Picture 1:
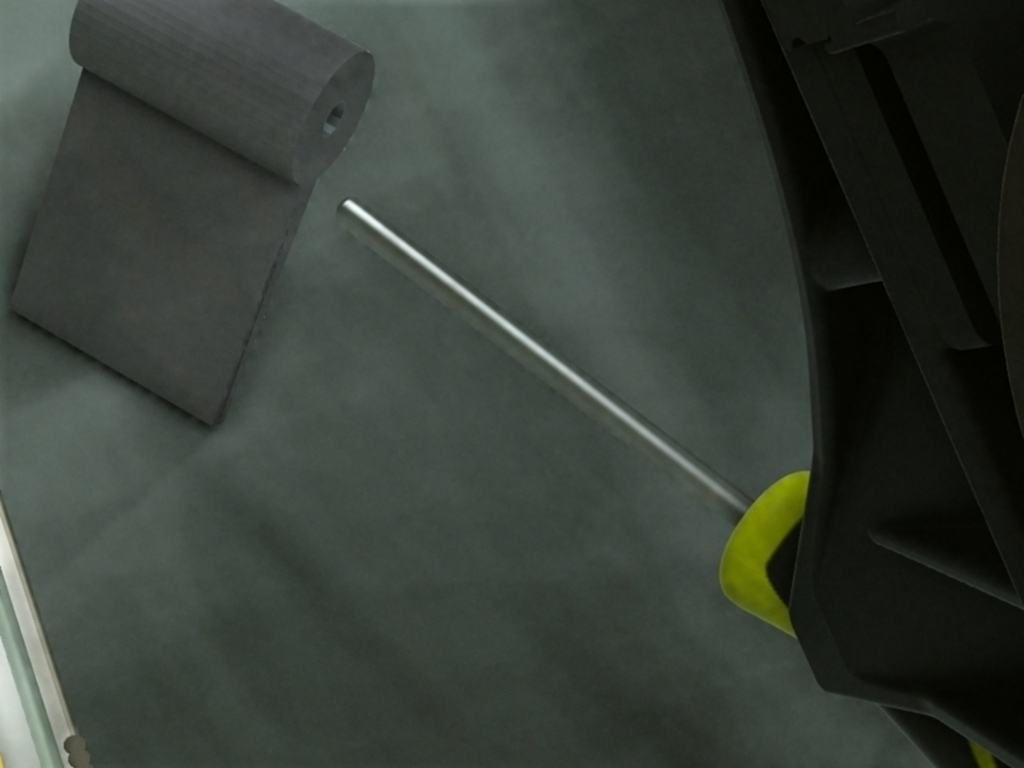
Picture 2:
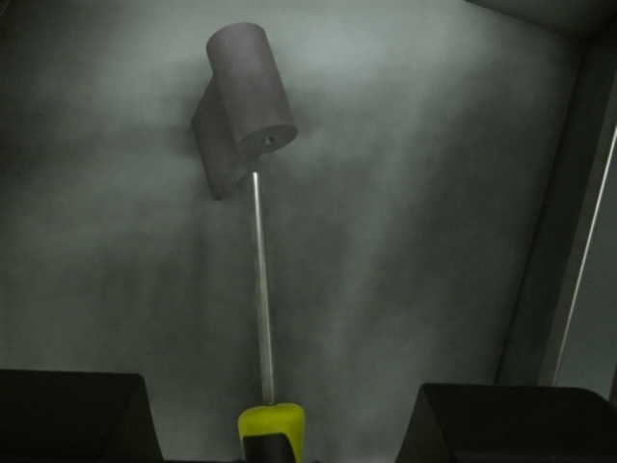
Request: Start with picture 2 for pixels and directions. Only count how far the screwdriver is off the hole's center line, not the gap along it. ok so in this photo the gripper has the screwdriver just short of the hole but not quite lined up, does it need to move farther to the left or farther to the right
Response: farther to the right
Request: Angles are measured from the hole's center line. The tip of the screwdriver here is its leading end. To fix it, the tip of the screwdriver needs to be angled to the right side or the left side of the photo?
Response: It needs to be angled to the left side.
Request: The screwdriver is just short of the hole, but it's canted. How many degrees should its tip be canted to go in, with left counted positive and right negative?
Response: +12°
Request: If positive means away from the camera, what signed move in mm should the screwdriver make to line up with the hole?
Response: -7.5 mm
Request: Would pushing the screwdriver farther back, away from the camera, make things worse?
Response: Yes
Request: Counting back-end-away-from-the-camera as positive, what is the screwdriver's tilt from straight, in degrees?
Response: -4 degrees
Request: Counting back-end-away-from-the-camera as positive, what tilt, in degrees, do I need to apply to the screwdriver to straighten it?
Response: 4 degrees
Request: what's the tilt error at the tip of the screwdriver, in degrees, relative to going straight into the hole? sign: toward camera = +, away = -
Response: -4°
